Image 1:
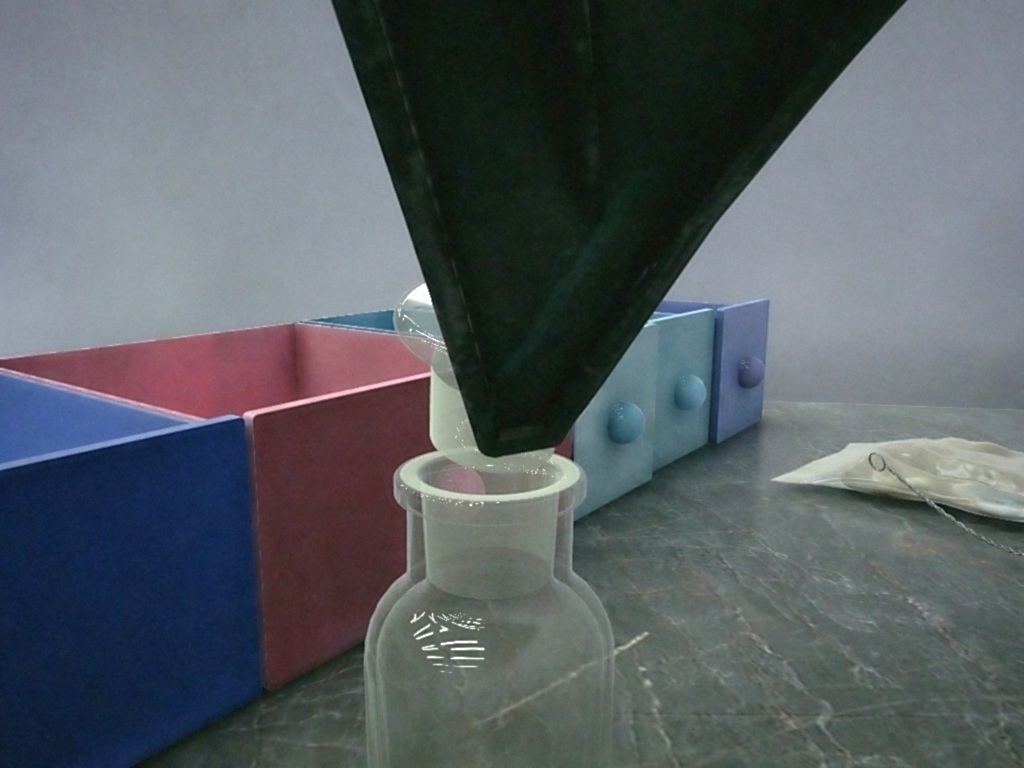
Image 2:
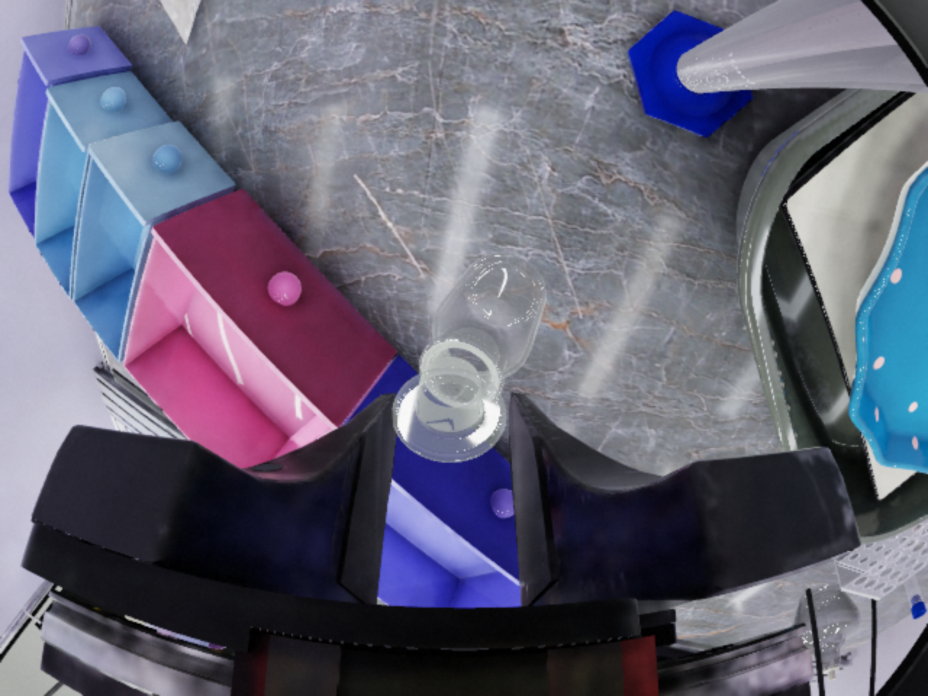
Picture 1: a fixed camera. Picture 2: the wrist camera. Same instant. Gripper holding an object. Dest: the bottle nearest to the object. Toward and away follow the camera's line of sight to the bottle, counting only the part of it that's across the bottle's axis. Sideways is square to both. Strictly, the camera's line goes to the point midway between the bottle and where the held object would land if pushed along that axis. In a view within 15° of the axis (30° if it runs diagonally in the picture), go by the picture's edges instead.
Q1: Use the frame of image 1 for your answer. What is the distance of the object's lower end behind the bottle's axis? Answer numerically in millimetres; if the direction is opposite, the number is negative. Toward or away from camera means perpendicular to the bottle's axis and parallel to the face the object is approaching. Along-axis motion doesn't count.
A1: 2.0
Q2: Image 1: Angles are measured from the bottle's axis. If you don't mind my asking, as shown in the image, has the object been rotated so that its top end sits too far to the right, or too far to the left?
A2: Its top end sits 7° too far to the right.
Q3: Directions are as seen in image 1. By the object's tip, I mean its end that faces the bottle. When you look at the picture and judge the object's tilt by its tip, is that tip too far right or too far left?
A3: The tip is too far left.
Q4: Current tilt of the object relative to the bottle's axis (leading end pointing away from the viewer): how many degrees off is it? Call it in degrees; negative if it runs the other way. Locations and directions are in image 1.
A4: 17
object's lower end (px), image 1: [492, 437]
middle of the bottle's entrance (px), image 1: [490, 471]
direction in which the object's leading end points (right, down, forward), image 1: [-0.14, 0.87, 0.47]
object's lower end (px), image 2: [450, 382]
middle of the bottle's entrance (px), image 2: [459, 376]
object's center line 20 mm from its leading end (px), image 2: [449, 414]
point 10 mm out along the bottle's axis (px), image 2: [451, 392]
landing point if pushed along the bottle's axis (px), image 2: [454, 374]
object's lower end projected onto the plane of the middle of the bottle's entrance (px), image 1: [492, 467]
